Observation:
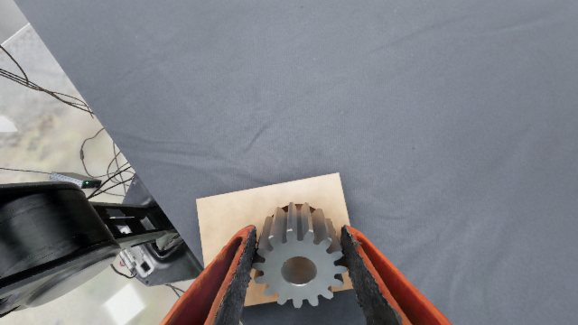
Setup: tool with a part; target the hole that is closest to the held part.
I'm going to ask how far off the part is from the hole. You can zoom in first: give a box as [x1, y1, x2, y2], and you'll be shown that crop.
[230, 150, 380, 300]
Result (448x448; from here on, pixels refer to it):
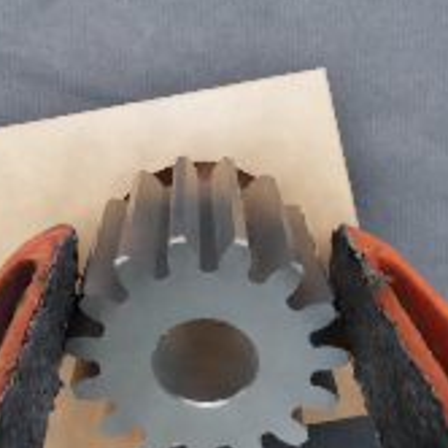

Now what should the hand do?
Tilt the part's rear end 19° toward the viewer, pivoting on its leading end. Shift the part 0.56 cm away from the viewer. Then guide it straight in.

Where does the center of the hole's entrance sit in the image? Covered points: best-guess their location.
(201, 265)

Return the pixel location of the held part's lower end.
(201, 252)

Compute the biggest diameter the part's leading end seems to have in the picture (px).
216

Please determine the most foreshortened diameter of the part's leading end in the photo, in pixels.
188

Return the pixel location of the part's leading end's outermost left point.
(93, 252)

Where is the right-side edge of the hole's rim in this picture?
(306, 266)

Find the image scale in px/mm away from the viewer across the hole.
4.9

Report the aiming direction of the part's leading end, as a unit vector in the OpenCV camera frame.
[0.03, -0.24, 0.97]

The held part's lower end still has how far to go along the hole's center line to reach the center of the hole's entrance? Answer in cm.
1.01 cm

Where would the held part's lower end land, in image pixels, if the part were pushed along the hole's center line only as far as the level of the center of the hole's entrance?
(201, 237)
